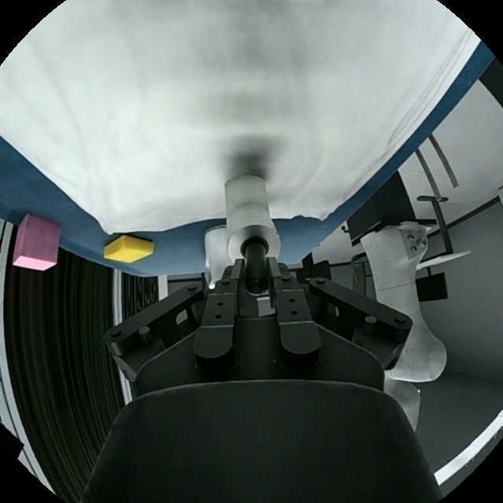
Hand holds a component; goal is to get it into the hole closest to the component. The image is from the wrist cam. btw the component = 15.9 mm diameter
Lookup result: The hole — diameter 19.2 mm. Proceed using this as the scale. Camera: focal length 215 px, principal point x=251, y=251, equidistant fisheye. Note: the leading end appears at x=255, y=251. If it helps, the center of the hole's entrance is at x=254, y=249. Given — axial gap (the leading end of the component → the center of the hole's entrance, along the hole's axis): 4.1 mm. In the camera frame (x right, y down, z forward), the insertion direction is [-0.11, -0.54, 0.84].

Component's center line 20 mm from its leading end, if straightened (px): x=258, y=265
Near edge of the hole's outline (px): x=252, y=239
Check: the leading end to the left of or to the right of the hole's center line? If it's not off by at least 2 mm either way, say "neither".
neither
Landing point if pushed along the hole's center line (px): x=254, y=248
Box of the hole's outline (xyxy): [243, 238, 266, 258]
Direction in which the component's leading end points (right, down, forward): [-0.01, -0.54, 0.84]
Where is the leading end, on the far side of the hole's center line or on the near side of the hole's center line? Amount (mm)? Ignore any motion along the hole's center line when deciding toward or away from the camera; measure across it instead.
0 mm
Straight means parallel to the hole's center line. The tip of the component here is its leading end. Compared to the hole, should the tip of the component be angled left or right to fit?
Left.
